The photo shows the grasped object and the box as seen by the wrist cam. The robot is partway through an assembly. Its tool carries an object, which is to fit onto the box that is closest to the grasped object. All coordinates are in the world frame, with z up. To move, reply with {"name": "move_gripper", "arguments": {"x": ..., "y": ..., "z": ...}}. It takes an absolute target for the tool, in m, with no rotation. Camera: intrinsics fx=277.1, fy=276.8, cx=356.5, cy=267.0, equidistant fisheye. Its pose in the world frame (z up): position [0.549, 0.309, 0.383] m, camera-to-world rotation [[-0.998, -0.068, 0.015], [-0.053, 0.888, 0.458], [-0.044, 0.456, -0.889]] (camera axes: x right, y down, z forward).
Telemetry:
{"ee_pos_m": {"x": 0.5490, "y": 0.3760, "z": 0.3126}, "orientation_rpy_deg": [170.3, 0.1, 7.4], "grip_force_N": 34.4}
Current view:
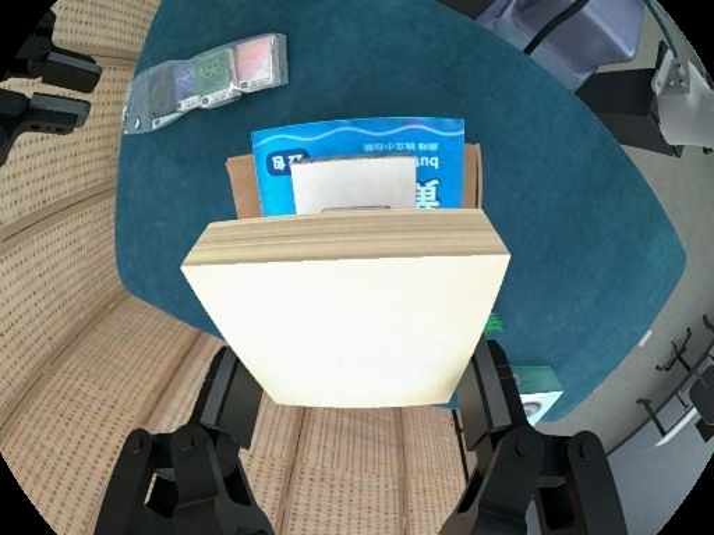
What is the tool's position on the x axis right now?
0.5490 m

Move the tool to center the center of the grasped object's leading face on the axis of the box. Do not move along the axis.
{"name": "move_gripper", "arguments": {"x": 0.5495, "y": 0.3890, "z": 0.3126}}
